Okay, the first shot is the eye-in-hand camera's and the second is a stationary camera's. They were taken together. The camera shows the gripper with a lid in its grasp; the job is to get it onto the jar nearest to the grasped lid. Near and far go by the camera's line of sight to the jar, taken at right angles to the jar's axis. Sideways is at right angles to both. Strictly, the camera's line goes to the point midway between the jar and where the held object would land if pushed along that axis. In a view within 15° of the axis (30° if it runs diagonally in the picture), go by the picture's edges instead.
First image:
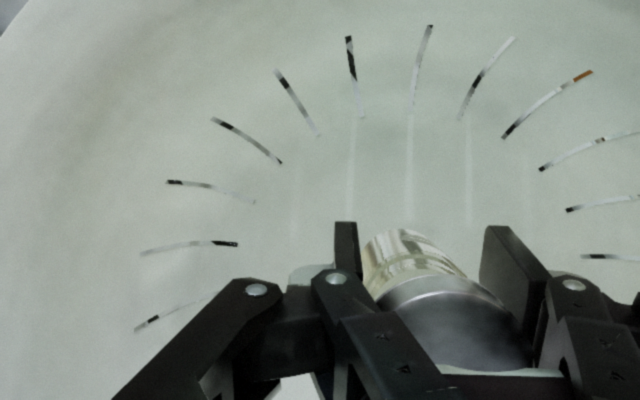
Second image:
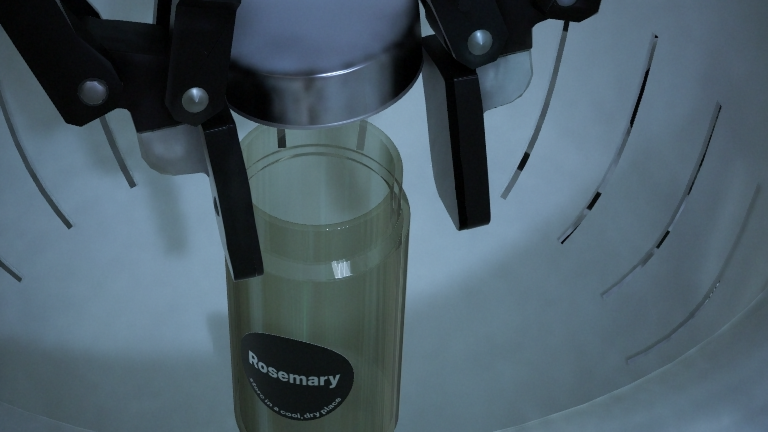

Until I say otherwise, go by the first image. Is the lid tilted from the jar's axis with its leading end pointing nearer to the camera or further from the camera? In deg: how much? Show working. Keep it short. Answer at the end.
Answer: If it were straight, the lid would be seen about 21° from end-on
It's seen about 28° from end-on
Its rear end leans 28 - 21 = 7° further from the camera, so its leading end points nearer to the camera
Answer: 7 degrees nearer
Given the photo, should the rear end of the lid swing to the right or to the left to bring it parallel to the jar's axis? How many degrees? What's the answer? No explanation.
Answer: 2 degrees left
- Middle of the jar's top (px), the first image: (421, 321)
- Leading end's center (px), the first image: (435, 351)
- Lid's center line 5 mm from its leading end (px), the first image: (439, 359)
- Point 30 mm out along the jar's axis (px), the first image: (435, 352)
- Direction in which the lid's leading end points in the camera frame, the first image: [-0.01, -0.16, 0.99]
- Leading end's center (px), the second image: (317, 64)
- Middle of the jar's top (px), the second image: (316, 167)
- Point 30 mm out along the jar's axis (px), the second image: (316, 64)
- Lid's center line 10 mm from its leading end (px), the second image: (312, 25)
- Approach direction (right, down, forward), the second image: [-0.03, 0.69, 0.72]
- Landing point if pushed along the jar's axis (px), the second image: (317, 168)
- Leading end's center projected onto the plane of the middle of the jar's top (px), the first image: (421, 319)
